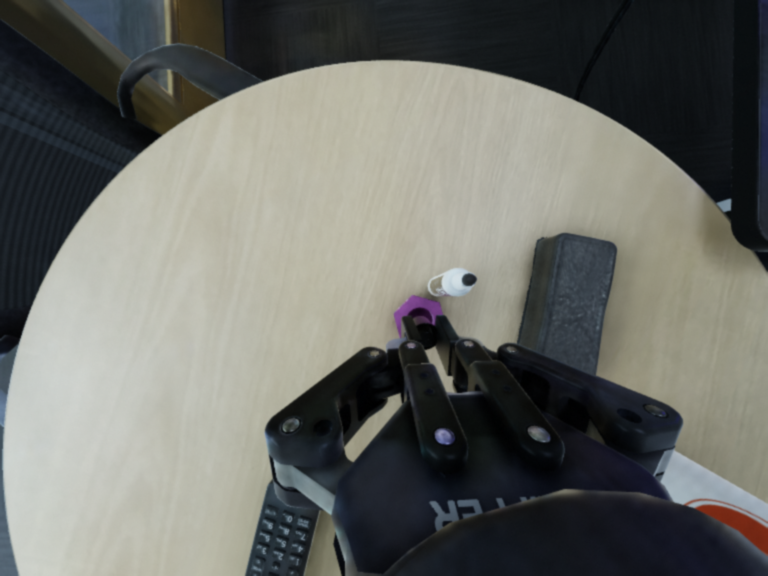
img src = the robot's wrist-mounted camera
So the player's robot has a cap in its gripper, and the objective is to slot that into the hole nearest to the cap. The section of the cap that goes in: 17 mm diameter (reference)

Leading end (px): [419, 325]
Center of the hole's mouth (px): [420, 321]
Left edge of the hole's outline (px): [405, 321]
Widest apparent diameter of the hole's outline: 29 px
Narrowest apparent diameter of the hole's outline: 28 px
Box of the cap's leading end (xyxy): [409, 315, 430, 335]
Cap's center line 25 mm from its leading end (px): [425, 338]

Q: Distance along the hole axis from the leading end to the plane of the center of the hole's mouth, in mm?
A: Hard to tell when looking along the axis: about 12 to 34 mm. A side view would settle it.
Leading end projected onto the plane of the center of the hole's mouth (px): [418, 322]
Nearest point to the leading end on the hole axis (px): [421, 324]
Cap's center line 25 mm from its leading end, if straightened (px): [422, 330]

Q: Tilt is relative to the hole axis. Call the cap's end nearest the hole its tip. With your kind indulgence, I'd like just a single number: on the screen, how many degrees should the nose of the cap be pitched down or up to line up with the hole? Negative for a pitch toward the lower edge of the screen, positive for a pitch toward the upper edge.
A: -11°

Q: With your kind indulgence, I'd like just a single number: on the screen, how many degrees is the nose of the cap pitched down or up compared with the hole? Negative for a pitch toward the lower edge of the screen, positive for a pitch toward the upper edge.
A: +11°

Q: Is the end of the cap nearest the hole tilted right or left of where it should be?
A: left

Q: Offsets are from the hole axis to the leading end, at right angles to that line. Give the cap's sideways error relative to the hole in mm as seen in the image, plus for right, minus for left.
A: -1.4 mm

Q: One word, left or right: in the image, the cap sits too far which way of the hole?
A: left
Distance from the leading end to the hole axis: 1.7 mm
